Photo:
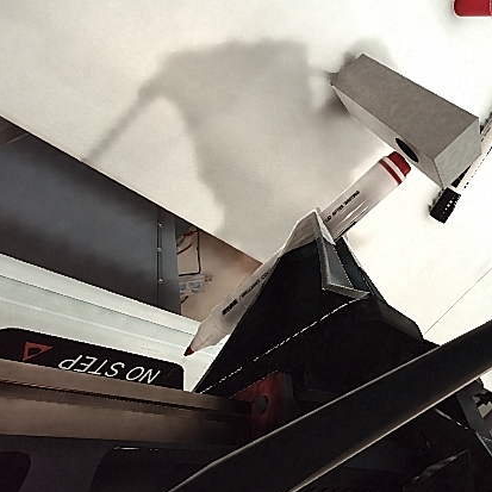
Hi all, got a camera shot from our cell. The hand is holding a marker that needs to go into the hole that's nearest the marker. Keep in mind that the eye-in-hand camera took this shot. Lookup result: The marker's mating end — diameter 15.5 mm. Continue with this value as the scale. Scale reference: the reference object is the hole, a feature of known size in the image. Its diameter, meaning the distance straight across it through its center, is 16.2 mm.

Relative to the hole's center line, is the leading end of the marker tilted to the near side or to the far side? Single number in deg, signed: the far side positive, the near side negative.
-1
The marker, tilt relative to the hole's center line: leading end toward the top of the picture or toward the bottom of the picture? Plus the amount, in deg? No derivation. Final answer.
down, 1°
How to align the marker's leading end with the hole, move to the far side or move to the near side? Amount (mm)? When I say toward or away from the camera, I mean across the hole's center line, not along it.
Unclear from this view: probably between 0 mm and 11 mm to the far side. I'd look again from closer, or from another side.
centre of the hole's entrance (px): (406, 150)
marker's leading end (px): (403, 160)
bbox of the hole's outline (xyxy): [395, 137, 418, 162]
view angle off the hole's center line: 78°
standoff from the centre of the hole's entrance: 5 mm
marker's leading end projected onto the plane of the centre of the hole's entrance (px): (411, 153)
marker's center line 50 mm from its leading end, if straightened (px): (326, 232)
